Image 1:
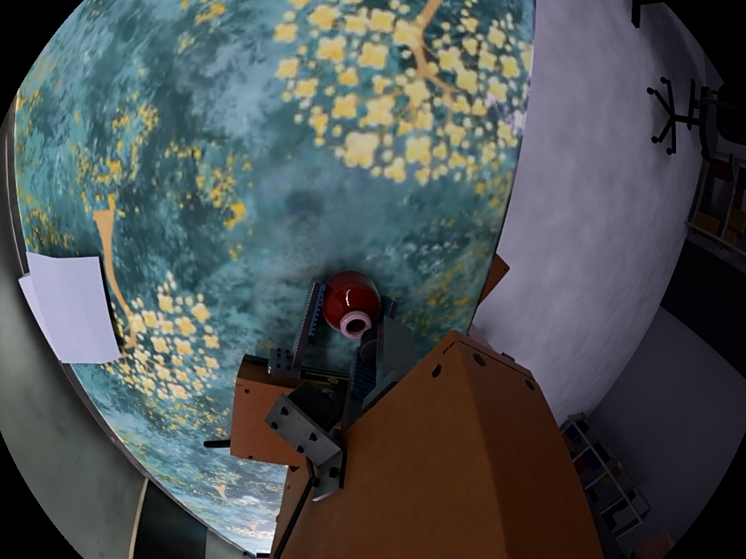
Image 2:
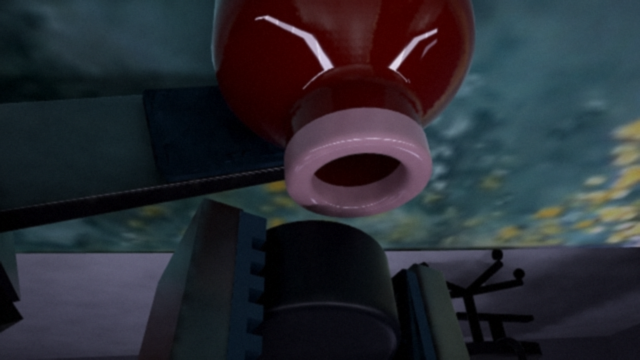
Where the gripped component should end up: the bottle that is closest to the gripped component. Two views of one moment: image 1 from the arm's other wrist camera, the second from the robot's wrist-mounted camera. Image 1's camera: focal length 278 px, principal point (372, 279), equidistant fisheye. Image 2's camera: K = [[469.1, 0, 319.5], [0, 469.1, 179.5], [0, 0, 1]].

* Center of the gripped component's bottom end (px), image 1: (378, 341)
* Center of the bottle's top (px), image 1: (356, 328)
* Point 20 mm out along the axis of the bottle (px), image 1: (360, 346)
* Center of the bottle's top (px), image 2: (358, 185)
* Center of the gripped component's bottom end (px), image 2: (309, 273)
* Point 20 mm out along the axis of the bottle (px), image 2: (376, 321)
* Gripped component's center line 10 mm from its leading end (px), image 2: (312, 328)
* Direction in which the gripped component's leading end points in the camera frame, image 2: [-0.07, -0.67, 0.74]
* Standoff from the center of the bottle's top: 7 mm
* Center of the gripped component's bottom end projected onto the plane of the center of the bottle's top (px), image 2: (307, 232)
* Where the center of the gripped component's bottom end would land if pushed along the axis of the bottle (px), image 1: (376, 334)
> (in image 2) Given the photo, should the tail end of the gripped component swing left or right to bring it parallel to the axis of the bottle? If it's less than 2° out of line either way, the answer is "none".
none
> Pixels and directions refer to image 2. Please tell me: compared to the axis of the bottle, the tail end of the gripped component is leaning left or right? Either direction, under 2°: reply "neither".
neither
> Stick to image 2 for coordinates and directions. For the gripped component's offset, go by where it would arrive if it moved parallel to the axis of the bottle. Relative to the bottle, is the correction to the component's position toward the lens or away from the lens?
Toward the lens
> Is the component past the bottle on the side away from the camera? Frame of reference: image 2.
Yes
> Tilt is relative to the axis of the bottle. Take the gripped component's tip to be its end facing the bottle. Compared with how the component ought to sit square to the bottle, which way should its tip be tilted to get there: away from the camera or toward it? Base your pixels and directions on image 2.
Toward it
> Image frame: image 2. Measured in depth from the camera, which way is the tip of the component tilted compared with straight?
Away from the camera
